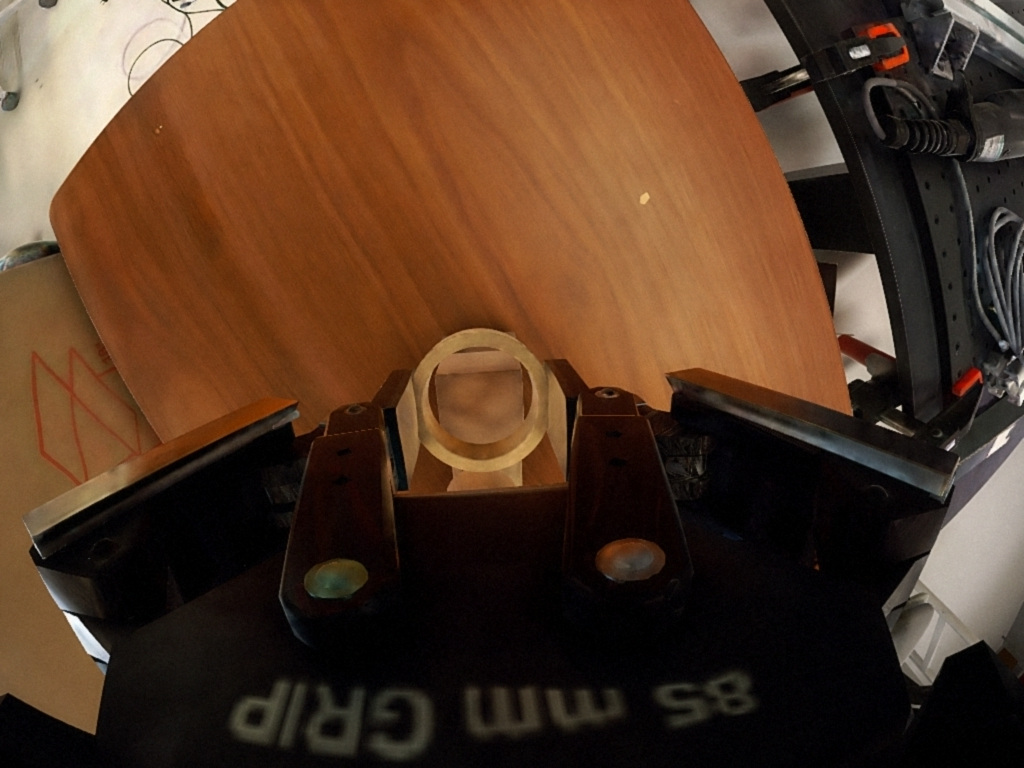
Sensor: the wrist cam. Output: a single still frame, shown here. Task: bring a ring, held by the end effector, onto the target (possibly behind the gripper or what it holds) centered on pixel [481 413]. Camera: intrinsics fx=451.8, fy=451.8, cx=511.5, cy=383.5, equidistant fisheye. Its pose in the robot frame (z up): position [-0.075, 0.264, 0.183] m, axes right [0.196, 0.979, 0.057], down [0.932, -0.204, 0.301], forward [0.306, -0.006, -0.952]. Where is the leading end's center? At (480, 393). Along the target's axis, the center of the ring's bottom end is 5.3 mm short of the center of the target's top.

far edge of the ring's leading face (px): (478, 455)
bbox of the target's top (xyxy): [433, 368, 526, 455]
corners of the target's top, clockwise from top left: (433, 374), (522, 368), (526, 449), (443, 455)
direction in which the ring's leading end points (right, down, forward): [-0.07, -0.18, 0.98]
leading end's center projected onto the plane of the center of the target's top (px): (480, 388)
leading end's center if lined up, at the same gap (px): (480, 419)
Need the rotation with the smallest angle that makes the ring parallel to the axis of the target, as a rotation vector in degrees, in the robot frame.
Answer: [2, 7, 0]
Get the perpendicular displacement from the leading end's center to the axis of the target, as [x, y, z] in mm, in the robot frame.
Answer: [8.6, -1.7, 0.0]
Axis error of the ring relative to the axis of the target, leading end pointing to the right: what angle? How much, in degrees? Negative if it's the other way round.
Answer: -0.5
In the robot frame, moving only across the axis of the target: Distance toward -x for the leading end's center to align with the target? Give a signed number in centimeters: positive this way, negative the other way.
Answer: -0.86
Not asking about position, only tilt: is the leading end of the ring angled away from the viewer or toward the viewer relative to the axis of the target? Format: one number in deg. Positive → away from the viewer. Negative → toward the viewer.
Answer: 6.9
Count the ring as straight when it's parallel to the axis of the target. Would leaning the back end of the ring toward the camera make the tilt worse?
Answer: Yes
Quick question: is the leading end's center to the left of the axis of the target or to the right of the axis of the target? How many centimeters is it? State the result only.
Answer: left, 0.04 cm
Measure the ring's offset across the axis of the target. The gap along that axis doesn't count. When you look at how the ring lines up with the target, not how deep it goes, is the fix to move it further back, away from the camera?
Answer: Yes
